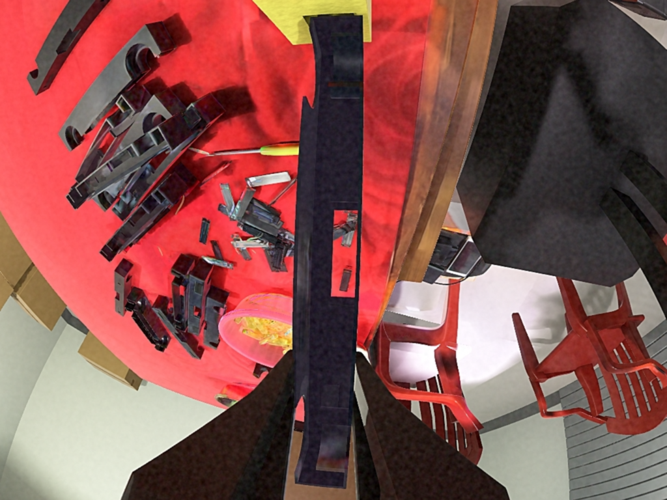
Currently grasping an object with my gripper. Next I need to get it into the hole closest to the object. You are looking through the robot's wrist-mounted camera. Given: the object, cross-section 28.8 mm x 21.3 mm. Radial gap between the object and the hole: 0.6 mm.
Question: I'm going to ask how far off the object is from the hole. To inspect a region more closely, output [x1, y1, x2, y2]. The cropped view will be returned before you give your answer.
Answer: [130, 0, 460, 330]
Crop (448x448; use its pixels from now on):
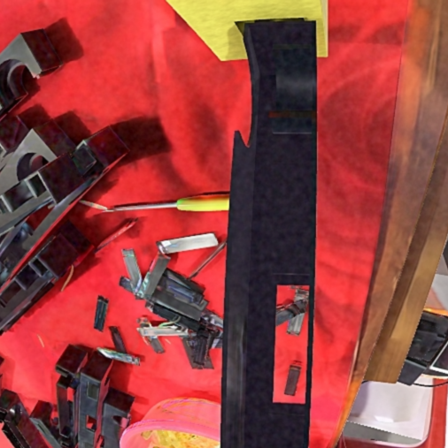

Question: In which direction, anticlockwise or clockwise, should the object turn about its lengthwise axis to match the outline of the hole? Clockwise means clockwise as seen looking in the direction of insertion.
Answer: Anticlockwise

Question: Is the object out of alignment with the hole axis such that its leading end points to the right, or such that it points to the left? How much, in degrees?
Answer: Right, 1 degree

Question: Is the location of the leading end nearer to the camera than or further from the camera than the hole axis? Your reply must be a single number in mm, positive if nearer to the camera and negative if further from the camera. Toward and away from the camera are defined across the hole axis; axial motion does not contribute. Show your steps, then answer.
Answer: Leading end at (283,49), hole at (275,36)
Gap along the axis ≈ 8.9 mm
Pushed straight in, it lands at (284,27)
Its miss has a component of 9.6 px nearer to the camera
Scale that way ≈ 1.15 px/mm
Offset = 9.6 / 1.15 = 8.3 mm
Answer: 8.3

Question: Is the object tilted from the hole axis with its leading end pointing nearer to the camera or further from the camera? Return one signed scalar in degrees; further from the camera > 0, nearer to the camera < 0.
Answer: 18

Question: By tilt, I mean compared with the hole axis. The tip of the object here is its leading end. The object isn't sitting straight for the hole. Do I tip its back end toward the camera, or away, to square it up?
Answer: Away
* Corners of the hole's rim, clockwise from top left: (233,21), (303,17), (311,51), (253,53)
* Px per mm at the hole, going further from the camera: 1.1
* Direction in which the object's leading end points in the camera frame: [0.03, -1.00, -0.01]
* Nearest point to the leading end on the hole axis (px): (275,58)
